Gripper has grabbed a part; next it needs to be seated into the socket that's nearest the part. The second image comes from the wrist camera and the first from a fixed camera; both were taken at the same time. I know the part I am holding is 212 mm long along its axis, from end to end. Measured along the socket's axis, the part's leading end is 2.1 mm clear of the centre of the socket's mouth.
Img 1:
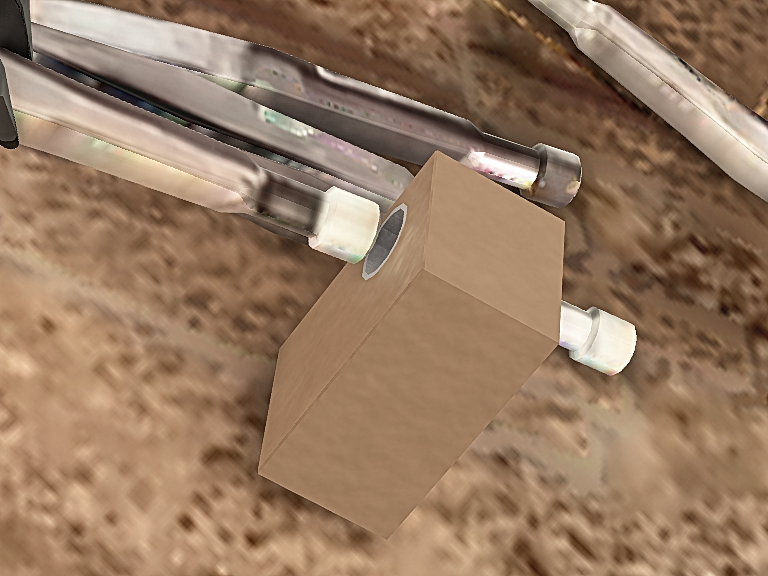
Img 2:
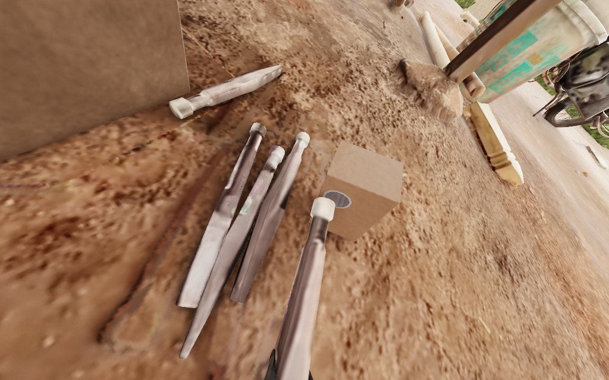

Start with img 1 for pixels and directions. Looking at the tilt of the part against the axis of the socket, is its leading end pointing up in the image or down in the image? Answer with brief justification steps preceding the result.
Leading end at (369, 235)
50 mm back along its center line: (222, 178)
If it were straight, that would be at (228, 158)
The difference has a component of 20.5 px down in the image
At about 3.31 px/mm, that's 20.5 / 3.31 = 6.2 mm
Its back end leans asin(6.2 / 50) = 7° that way, so its leading end points up in the image
Answer: Up

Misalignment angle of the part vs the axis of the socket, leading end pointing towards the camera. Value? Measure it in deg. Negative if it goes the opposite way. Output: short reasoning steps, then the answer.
If it were straight, the part would be seen about 75° from end-on
It's seen about 71° from end-on
Its back end leans 75 - 71 = 4° towards the camera, so its leading end points away from the camera
Answer: -4

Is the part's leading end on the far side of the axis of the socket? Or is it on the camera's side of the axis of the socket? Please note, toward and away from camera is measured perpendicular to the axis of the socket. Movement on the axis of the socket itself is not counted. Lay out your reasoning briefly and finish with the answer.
Img 1: leading end at (369, 235), socket at (384, 241)
Img 2: leading end at (324, 201), socket at (336, 199)
Let g be the gap along the axis, d the offset away from img 1's camera, and s the offset downward in img 1
s ≈ 0.5 mm
In img 1 it looks 5.1 mm out along the axis: 0.97 g + 0.26 d = 5.1
In img 2 it looks -10.1 mm across the axis (right is positive): -0.88 d + 0.47 s = -10.1
Solving: g = 2.1 mm, d = 11.7 mm
Answer: Far side

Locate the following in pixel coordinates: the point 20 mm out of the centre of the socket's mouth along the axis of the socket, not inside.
(328, 211)

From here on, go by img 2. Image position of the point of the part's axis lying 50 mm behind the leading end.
(313, 254)

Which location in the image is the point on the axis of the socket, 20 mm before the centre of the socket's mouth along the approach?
(330, 217)

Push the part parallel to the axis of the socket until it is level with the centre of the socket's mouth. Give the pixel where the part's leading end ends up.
(325, 199)

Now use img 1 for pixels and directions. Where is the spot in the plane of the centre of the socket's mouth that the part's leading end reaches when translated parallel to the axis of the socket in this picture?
(375, 238)
